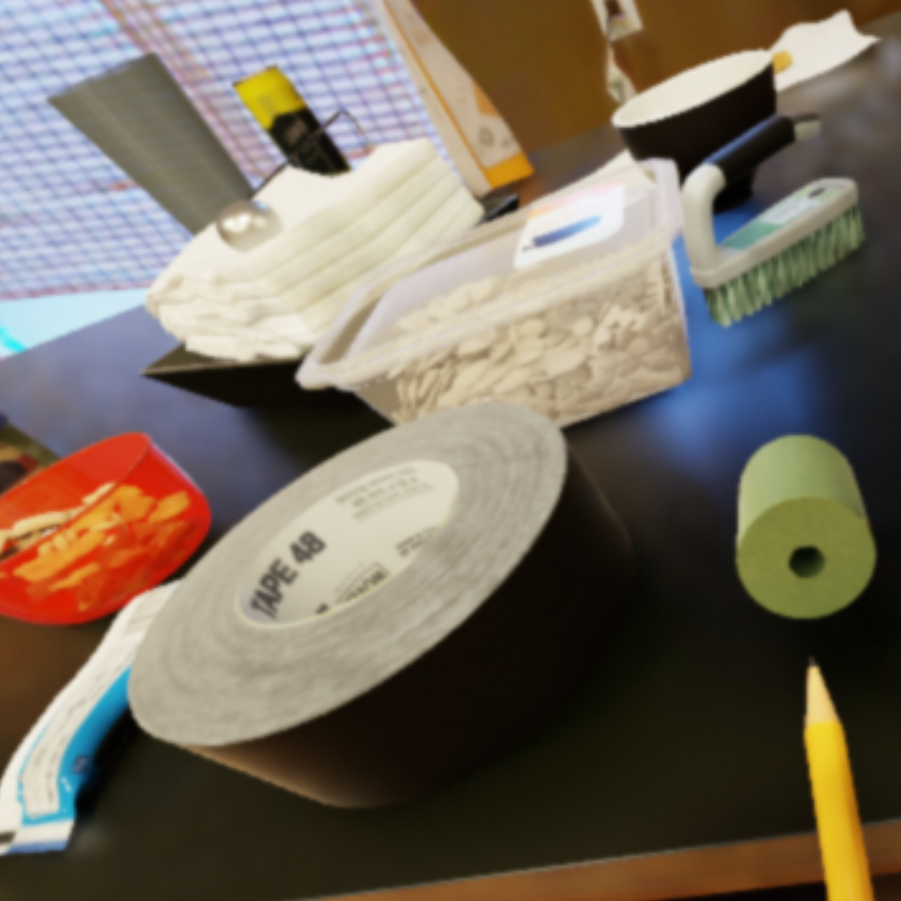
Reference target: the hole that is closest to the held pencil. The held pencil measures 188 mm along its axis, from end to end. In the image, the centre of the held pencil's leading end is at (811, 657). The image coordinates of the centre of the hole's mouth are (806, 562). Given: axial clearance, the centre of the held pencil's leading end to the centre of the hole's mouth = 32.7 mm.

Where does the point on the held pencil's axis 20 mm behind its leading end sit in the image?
(825, 742)
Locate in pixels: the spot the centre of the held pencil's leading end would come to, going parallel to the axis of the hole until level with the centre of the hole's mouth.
(802, 576)
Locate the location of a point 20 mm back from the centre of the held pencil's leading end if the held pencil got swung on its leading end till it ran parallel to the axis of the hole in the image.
(819, 724)
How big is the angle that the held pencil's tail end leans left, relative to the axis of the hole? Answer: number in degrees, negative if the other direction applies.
-2
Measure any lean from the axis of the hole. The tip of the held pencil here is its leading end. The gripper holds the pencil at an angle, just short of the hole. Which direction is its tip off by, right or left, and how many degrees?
Left, 2 degrees
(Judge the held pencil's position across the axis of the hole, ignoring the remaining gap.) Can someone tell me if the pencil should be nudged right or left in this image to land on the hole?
It should be nudged right.
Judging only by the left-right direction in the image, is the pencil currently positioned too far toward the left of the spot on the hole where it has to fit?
Yes
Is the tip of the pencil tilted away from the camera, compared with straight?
No
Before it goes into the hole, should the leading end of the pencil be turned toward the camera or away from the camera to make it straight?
away
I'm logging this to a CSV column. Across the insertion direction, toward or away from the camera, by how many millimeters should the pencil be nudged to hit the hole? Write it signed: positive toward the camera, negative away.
3.9
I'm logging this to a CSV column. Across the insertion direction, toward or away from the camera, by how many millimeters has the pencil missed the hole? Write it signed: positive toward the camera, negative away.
-3.9
